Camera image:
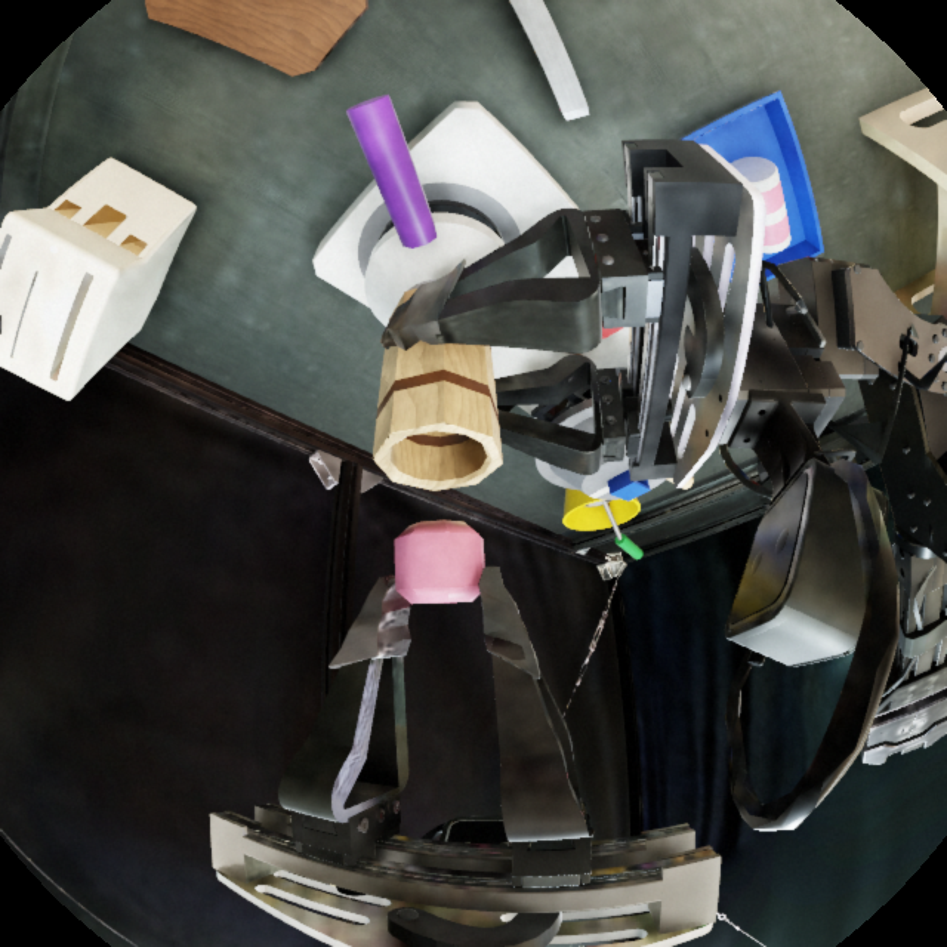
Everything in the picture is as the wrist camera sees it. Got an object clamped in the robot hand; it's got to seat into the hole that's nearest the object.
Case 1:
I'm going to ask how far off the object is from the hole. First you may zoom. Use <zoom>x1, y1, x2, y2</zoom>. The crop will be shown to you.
<zoom>300, 360, 580, 640</zoom>
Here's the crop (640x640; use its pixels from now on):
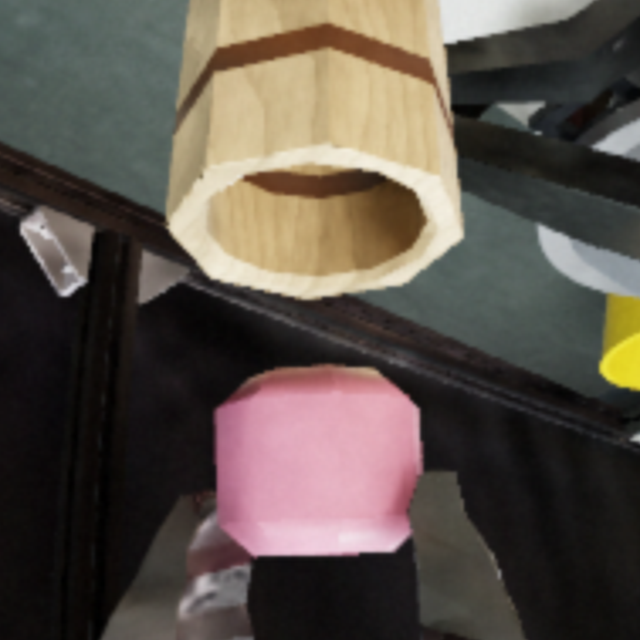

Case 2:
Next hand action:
Swing the object's back end 11 degrees toward the camera, pivoting on its leading end. Move the object 3 mm toward the camera. Then push it straight in.

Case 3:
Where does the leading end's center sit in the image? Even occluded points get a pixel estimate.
(317, 379)

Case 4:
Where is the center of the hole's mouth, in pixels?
(315, 232)

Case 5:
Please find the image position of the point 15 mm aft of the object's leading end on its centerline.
(321, 483)

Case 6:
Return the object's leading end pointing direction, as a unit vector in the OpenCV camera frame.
[-0.05, -0.95, 0.31]

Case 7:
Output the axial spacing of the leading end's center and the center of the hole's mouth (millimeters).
23

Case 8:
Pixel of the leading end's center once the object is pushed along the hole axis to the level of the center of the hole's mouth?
(315, 242)
